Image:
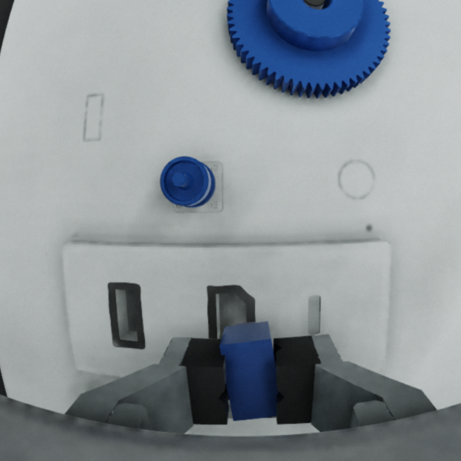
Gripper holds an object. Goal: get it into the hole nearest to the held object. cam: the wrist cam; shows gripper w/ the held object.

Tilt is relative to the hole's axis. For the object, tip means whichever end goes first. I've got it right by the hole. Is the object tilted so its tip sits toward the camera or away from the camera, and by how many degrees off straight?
Tip away from the camera, 4.8°
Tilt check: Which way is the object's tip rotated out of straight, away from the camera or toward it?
The tip is rotated 4.8° away from the camera.
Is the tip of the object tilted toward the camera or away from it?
away
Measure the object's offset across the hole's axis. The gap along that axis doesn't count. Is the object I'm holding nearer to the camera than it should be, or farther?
It's farther than it should be.
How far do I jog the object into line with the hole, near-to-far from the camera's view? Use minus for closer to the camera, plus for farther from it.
-5.7 mm
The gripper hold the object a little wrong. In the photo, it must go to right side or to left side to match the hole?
Left side
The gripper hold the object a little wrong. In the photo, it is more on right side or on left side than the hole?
Right side
